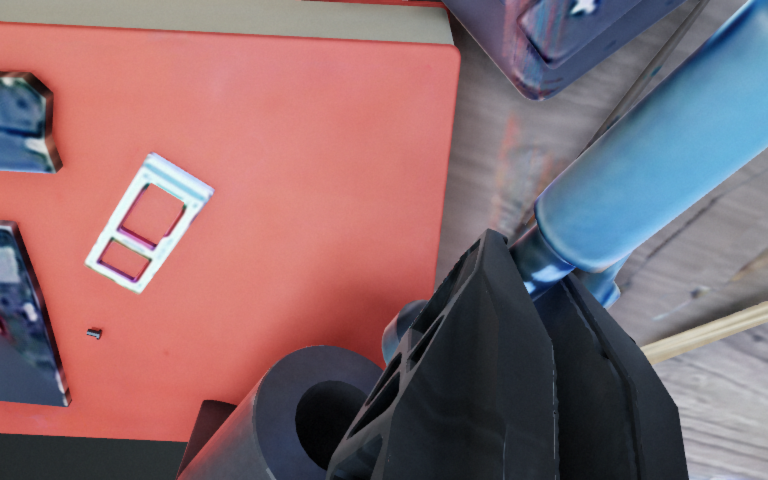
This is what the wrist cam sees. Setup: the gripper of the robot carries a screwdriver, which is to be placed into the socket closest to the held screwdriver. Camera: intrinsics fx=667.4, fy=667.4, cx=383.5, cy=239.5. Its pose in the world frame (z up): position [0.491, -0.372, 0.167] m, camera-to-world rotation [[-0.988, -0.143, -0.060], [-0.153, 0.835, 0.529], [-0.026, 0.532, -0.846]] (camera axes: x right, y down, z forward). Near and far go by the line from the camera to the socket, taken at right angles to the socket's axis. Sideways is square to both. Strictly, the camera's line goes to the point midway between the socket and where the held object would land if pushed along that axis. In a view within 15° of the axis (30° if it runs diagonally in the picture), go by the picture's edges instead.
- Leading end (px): [422, 358]
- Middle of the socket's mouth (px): [341, 426]
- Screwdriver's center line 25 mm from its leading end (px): [512, 283]
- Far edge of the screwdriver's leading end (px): [445, 337]
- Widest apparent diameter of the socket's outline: 102 px
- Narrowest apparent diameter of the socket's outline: 84 px
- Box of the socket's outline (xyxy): [294, 380, 385, 476]
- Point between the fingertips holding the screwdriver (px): [521, 258]
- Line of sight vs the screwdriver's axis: 47.2 degrees
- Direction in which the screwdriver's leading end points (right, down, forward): [-0.53, 0.58, 0.62]
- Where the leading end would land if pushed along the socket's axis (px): [374, 399]
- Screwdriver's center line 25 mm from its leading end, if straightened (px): [507, 284]

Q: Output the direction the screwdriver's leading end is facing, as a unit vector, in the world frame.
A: [0.41, 0.89, -0.20]

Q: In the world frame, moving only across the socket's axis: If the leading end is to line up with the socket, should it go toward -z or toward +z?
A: +z

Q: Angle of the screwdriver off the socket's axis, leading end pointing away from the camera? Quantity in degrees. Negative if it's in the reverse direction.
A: -3.3

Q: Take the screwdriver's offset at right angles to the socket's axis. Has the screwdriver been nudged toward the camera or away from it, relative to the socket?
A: Away from it

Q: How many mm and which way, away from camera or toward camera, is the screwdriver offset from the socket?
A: 10 mm away from the camera.

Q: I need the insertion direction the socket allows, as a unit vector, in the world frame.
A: [0.36, 0.90, -0.24]

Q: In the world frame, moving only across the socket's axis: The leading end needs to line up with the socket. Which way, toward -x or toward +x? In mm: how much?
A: 6 mm +x
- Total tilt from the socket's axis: 3.4 degrees
